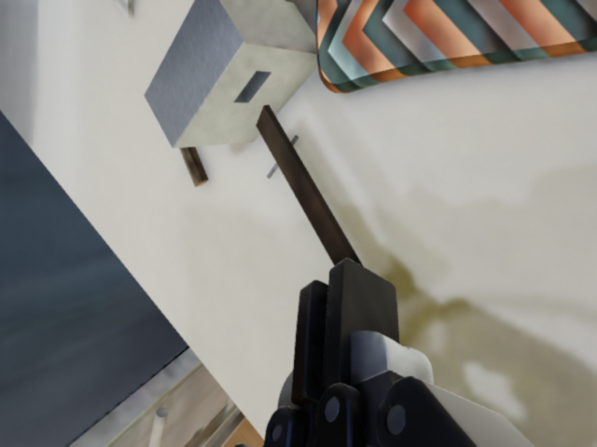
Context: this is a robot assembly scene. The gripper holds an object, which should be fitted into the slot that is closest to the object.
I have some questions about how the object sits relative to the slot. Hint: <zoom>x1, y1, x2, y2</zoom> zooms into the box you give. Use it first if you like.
<zoom>160, 40, 340, 220</zoom>
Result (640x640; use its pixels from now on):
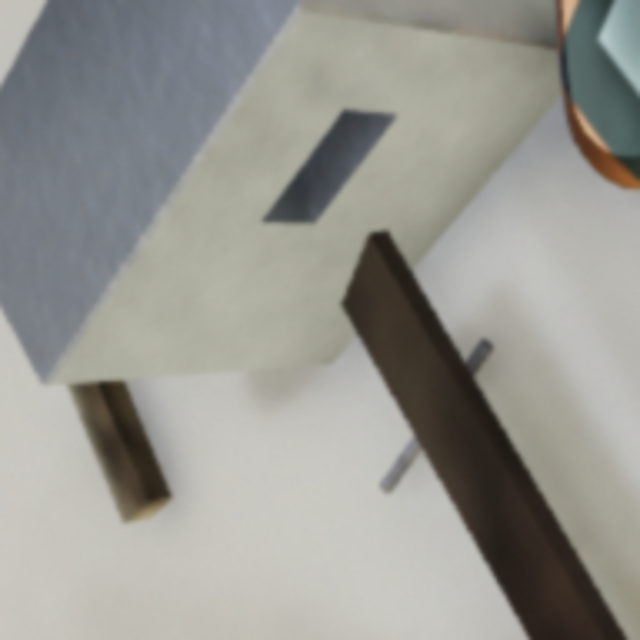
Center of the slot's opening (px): [328, 169]
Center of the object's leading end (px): [362, 265]
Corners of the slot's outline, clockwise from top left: [343, 109], [398, 114], [314, 223], [260, 223]
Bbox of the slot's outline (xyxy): [260, 109, 398, 223]
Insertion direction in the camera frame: [-0.49, -0.85, 0.21]
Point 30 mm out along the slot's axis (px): [475, 412]
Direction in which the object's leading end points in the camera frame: [-0.48, -0.85, 0.23]
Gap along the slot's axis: 10.6 mm
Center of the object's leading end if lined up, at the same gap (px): [378, 252]
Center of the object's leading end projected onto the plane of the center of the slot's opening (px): [312, 182]
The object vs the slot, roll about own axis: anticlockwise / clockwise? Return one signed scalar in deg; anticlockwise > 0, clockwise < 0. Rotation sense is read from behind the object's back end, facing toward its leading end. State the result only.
17.1
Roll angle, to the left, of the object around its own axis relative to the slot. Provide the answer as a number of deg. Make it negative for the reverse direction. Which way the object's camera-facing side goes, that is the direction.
17.1
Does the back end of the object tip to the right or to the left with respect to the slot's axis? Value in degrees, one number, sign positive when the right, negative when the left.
-0.7
